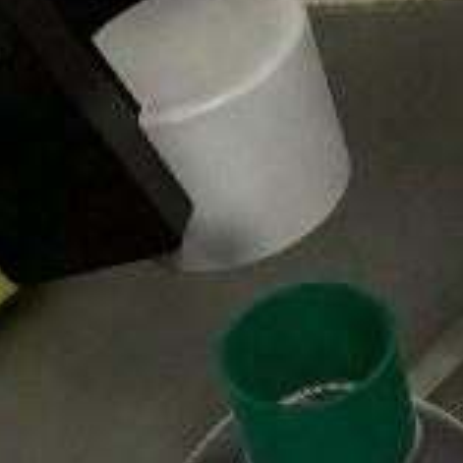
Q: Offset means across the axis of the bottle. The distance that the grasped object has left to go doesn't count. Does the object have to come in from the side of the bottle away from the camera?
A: Yes
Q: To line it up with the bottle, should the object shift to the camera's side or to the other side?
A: the camera's side
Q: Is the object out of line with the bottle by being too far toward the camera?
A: No
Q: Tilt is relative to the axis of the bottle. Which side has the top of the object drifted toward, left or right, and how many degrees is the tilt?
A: Left, 3°
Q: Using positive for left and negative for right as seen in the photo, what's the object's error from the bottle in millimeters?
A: +3 mm
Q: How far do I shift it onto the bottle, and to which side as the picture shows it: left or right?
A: 3 mm to the right
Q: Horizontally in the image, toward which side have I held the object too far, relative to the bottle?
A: The left.
